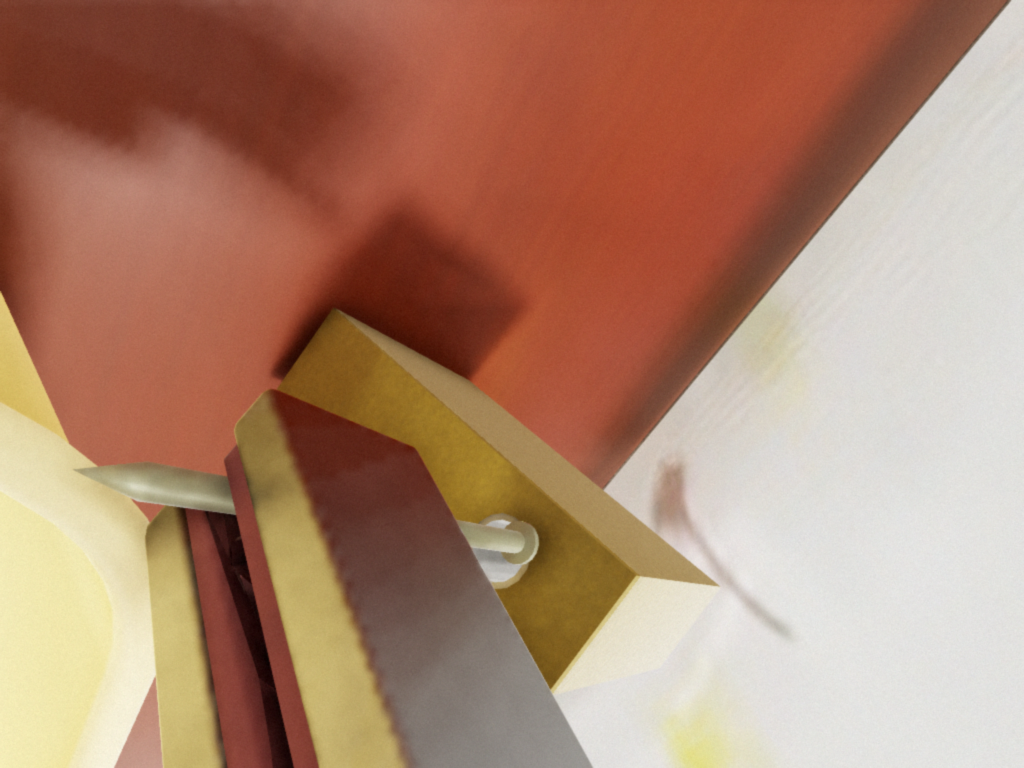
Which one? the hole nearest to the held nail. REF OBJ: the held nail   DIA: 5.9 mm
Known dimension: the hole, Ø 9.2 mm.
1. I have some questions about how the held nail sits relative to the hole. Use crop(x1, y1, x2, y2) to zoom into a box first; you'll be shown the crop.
crop(450, 430, 700, 680)
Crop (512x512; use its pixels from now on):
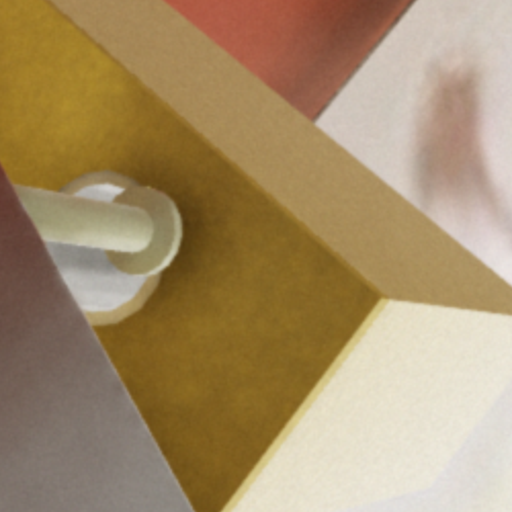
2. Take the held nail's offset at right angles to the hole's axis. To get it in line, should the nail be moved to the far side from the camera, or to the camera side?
To the far side from the camera, 6.9 mm.
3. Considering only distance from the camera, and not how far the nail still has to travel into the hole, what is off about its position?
It is too close to the camera
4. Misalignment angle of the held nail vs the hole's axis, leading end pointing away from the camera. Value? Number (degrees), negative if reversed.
-3
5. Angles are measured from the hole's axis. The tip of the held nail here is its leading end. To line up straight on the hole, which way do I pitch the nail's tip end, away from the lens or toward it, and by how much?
Away from the lens, 3°
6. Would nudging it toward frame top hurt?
Yes
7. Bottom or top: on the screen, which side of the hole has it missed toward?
top
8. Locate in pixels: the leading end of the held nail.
[144, 231]
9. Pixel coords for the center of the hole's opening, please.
[99, 247]
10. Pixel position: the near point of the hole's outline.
[154, 256]
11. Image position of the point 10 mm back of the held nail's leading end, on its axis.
[62, 217]
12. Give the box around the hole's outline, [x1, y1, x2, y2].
[46, 184, 154, 311]
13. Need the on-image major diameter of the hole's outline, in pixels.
127
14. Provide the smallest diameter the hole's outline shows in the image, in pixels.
106
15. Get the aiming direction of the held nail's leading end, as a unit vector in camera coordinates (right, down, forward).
[0.52, 0.28, 0.81]
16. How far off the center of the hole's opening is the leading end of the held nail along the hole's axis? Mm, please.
6.2 mm
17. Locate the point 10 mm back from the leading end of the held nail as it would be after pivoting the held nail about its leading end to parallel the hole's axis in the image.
[70, 218]
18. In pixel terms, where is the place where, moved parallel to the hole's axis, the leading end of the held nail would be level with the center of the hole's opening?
[183, 238]
